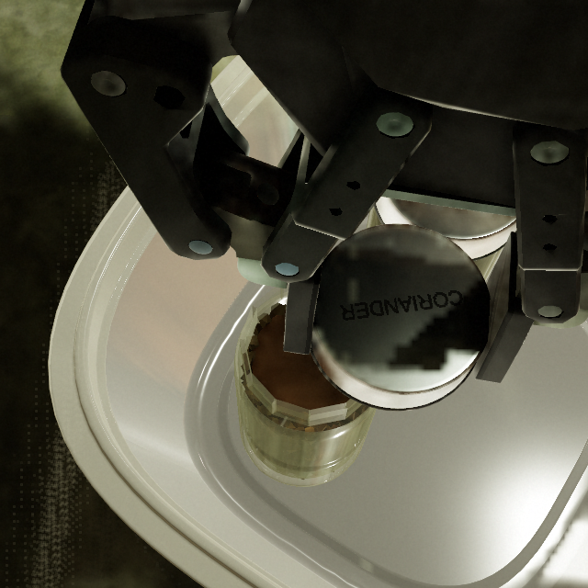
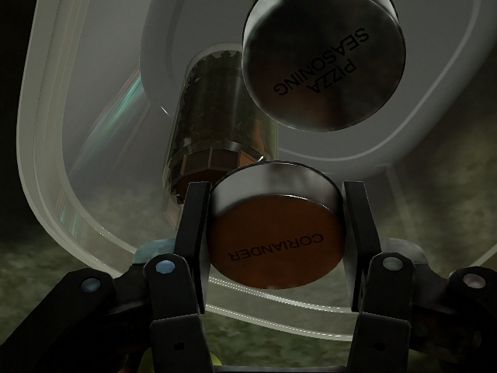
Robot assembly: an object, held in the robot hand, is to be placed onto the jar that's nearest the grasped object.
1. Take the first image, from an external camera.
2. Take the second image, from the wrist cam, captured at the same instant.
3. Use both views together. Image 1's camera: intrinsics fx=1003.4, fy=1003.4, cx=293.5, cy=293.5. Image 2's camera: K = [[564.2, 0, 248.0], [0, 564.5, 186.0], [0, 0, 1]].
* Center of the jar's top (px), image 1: [313, 343]
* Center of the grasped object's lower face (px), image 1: [393, 325]
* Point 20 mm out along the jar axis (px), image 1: [317, 315]
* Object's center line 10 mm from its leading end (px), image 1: [398, 311]
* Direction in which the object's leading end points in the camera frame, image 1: [-0.03, 0.36, 0.93]
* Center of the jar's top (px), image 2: [217, 209]
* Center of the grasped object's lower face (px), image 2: [274, 212]
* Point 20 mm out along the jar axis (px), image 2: [212, 253]
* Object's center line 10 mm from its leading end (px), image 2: [274, 235]
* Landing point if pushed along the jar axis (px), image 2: [274, 198]
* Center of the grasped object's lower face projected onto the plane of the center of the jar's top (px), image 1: [390, 334]

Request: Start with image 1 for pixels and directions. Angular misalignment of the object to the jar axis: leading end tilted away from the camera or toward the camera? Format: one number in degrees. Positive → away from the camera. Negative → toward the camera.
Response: +1

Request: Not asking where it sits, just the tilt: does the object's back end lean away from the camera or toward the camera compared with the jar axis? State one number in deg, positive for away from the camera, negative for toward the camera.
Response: -1

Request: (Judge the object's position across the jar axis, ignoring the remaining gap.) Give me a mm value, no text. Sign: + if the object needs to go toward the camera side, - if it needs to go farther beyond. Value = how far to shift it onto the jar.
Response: 7.1

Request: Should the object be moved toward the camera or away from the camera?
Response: toward the camera

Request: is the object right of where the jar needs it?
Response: yes

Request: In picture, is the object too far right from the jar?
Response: Yes

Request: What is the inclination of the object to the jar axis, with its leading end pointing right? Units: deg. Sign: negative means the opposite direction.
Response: -1

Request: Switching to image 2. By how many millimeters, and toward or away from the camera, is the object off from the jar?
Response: 6.6 mm toward the camera.

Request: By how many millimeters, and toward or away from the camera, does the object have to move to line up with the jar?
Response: 6.6 mm away from the camera.
